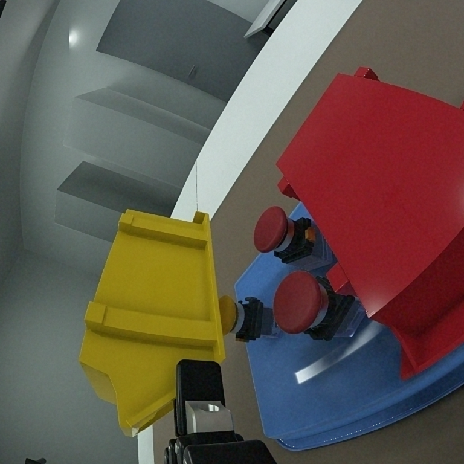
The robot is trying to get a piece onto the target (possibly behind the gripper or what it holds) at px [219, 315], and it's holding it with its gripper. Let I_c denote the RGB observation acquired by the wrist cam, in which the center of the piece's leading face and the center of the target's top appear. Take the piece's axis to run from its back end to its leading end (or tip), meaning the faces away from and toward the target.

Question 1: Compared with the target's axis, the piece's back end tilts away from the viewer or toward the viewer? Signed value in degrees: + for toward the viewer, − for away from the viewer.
-8
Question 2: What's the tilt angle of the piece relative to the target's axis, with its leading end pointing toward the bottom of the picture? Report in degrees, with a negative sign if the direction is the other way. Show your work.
Leading end at (196, 308)
50 mm back along its center line: (139, 300)
If it were straight, that would be at (140, 295)
The difference has a component of 4.4 px toward the bottom of the picture
At about 1.18 px/mm, that's 4.4 / 1.18 = 3.7 mm
Its back end leans asin(3.7 / 50) = 4° that way, so its leading end points toward the top of the picture
Answer: -4
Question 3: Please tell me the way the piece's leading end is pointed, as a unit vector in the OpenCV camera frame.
[0.93, 0.20, 0.31]
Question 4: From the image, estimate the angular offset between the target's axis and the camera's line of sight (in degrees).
64°
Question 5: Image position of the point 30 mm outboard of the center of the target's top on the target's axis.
(189, 309)
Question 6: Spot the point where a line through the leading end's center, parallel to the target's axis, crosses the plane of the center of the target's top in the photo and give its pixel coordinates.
(220, 313)
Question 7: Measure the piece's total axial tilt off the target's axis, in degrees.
9°
